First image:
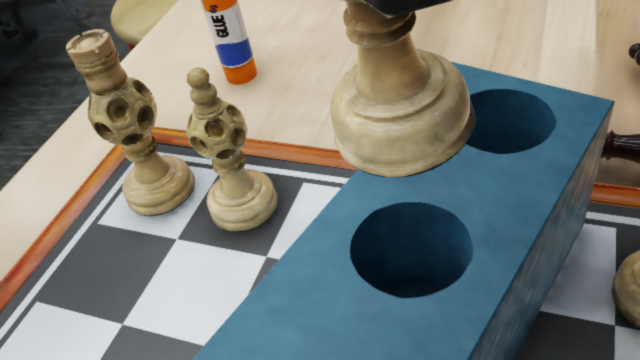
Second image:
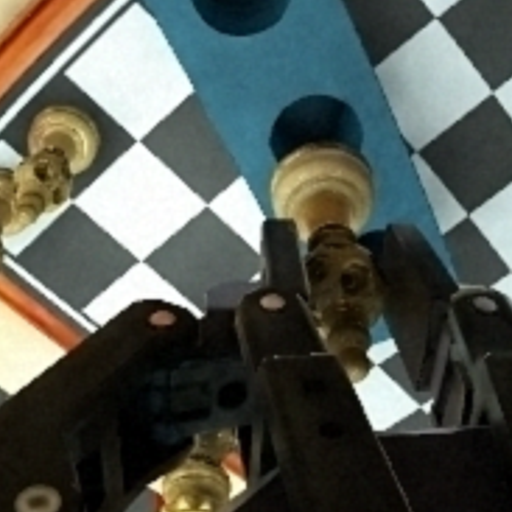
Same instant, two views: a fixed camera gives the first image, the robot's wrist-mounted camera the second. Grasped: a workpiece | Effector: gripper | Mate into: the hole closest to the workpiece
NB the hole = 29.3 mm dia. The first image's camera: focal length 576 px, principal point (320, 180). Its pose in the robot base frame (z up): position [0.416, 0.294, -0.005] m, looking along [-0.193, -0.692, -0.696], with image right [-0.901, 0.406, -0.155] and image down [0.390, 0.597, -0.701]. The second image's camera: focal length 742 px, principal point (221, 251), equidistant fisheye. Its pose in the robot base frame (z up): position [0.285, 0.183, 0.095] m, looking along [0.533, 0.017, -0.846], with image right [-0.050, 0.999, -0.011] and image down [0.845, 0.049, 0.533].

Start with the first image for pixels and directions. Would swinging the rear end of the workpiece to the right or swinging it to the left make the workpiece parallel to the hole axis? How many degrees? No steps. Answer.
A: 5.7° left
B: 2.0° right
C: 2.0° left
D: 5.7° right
D
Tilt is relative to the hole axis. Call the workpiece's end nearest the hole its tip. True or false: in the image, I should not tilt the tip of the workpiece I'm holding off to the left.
False
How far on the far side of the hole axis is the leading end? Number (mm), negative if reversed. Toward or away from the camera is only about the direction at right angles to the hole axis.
3.0
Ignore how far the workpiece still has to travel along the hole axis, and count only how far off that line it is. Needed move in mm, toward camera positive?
3.0 mm
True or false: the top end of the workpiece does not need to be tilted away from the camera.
False
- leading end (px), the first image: (403, 126)
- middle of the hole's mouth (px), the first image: (410, 246)
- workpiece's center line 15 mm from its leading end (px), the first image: (391, 70)
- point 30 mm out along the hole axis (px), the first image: (403, 156)
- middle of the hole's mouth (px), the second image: (317, 138)
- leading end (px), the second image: (322, 185)
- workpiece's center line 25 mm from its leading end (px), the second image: (333, 243)
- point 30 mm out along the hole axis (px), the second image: (328, 182)
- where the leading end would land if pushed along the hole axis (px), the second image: (309, 133)
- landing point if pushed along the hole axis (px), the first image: (411, 236)
